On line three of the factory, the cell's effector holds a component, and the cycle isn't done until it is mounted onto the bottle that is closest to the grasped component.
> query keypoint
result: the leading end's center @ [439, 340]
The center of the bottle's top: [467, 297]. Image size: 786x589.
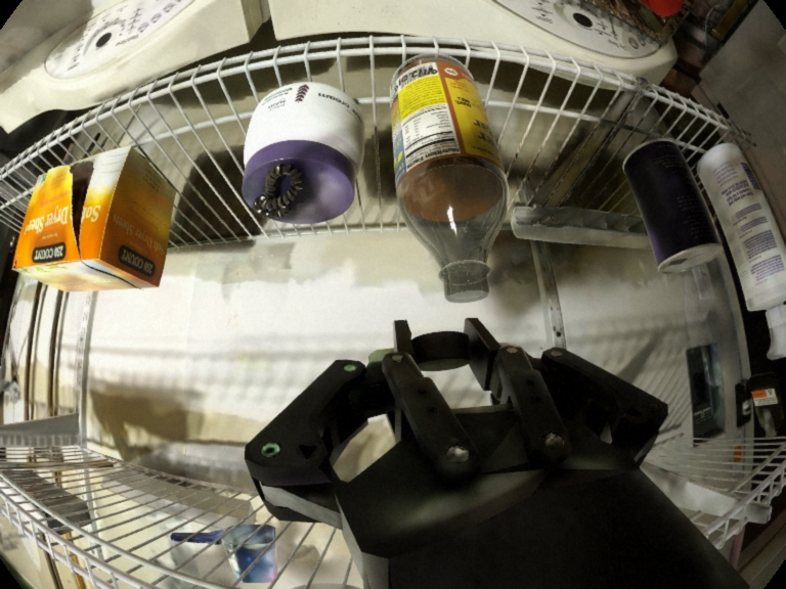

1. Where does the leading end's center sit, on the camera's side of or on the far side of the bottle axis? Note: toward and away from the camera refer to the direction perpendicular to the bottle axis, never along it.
camera's side
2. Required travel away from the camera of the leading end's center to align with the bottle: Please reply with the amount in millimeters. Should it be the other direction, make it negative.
8.4
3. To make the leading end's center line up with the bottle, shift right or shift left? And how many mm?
right, 16.4 mm
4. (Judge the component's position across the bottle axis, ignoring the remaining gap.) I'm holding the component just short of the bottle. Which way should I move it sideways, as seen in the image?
Right.
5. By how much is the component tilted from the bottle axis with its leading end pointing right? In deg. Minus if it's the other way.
-2
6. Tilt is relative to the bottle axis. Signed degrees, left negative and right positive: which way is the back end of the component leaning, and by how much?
+2°
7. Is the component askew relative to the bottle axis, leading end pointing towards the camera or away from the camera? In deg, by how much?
away, 7°
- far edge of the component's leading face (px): [441, 348]
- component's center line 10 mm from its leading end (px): [441, 360]
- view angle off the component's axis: 74°
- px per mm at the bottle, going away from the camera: 0.5
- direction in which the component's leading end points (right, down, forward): [-0.05, -0.90, 0.43]
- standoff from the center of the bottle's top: 23.7 mm
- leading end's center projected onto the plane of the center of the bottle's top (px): [436, 295]
